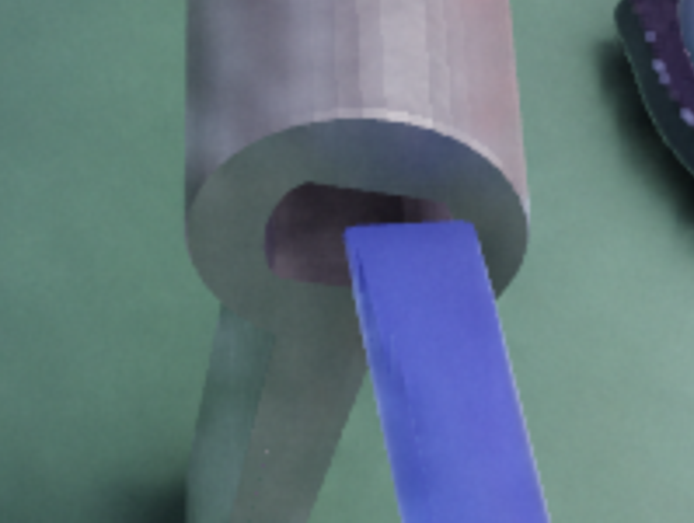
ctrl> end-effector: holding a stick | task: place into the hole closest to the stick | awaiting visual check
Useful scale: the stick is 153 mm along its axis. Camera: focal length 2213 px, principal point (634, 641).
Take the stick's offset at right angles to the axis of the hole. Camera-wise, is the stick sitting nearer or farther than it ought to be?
nearer
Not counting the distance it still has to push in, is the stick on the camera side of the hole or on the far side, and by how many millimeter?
On the camera side, 4 mm.
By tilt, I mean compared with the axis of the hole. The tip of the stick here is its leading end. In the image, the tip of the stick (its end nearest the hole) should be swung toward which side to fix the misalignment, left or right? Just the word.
right
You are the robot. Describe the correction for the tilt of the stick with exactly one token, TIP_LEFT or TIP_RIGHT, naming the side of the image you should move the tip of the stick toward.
TIP_RIGHT
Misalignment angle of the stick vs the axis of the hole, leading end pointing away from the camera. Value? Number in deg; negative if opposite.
1
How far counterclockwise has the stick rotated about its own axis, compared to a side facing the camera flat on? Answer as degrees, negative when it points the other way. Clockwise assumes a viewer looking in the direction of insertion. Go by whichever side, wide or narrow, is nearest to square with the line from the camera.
-14
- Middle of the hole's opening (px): (359, 240)
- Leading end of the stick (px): (407, 226)
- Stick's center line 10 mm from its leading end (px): (435, 348)
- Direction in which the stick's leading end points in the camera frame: [-0.22, -0.83, 0.51]
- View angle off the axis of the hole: 48°
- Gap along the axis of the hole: 3 mm
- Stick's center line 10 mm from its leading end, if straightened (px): (415, 351)
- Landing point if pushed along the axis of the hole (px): (405, 192)
